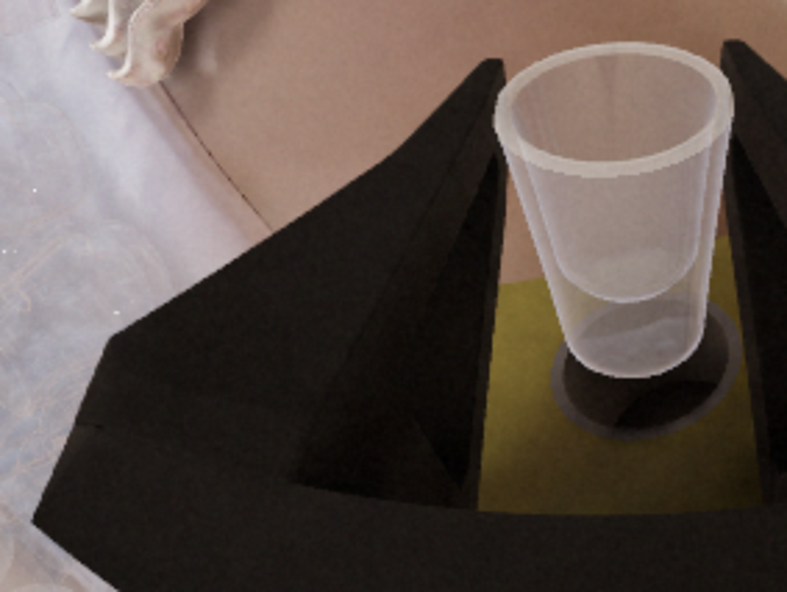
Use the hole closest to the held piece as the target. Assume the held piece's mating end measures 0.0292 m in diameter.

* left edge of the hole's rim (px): [564, 390]
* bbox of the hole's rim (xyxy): [562, 299, 728, 429]
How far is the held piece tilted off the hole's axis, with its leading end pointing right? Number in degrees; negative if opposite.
-11
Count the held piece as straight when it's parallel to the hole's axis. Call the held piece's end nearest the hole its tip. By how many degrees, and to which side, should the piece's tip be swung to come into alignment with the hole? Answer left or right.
11 degrees, right
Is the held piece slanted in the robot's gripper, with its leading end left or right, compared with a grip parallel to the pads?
right
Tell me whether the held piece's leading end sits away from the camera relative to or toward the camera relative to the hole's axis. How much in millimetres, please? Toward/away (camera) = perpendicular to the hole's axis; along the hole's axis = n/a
away, 3.6 mm
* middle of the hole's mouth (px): [644, 360]
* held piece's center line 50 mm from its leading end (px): [613, 101]
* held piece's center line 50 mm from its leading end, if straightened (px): [544, 114]
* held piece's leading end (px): [634, 328]
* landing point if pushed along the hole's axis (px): [642, 345]
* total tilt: 11°
